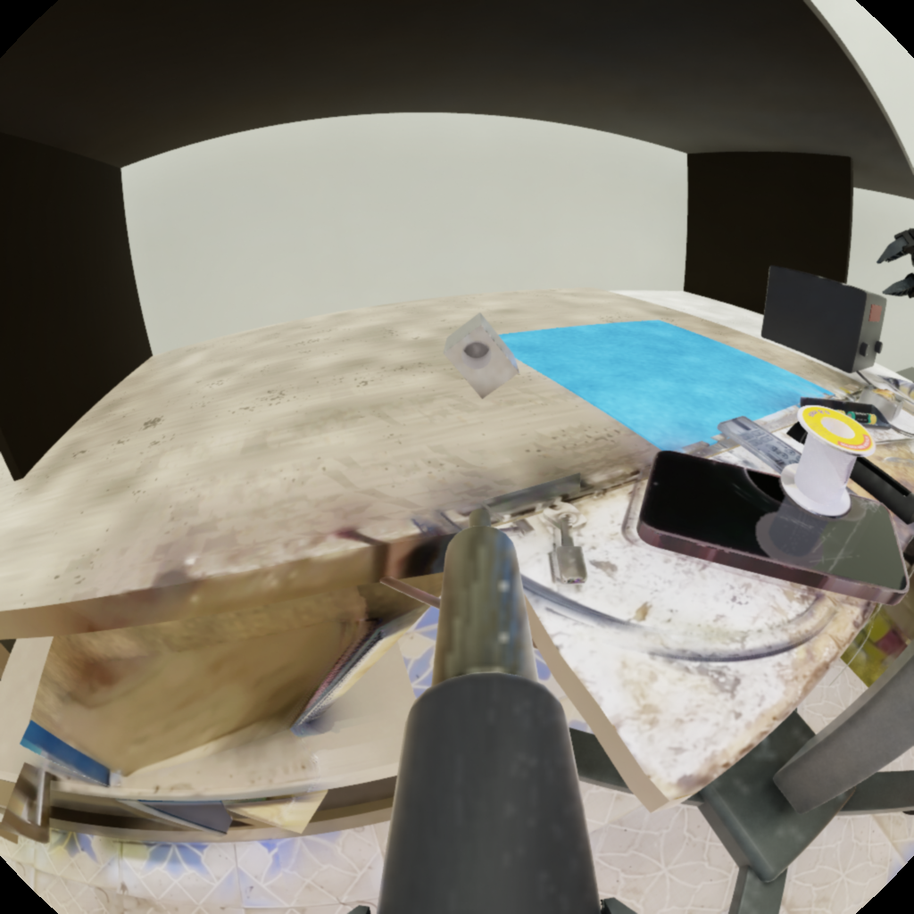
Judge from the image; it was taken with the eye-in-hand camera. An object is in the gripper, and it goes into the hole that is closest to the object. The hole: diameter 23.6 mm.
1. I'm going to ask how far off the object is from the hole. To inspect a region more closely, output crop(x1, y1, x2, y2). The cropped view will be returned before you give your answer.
crop(250, 230, 800, 780)
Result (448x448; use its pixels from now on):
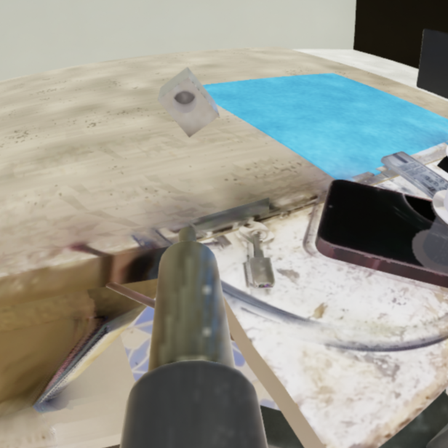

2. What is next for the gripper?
Tilt the object's back end 13 degrees farther from the camera, pivoting on its leading end. Then guide it straight in.
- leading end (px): [187, 234]
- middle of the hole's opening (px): [184, 101]
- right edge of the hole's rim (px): [196, 101]
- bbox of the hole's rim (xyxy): [172, 90, 196, 113]
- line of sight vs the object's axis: 27 degrees
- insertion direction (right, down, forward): [0.04, -0.51, 0.86]

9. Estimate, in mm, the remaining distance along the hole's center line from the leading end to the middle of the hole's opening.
Unclear at this size: probably 195 to 230 mm. A closer look would help.
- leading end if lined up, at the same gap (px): [186, 234]
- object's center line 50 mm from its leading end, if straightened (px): [187, 325]
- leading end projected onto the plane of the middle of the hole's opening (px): [184, 101]
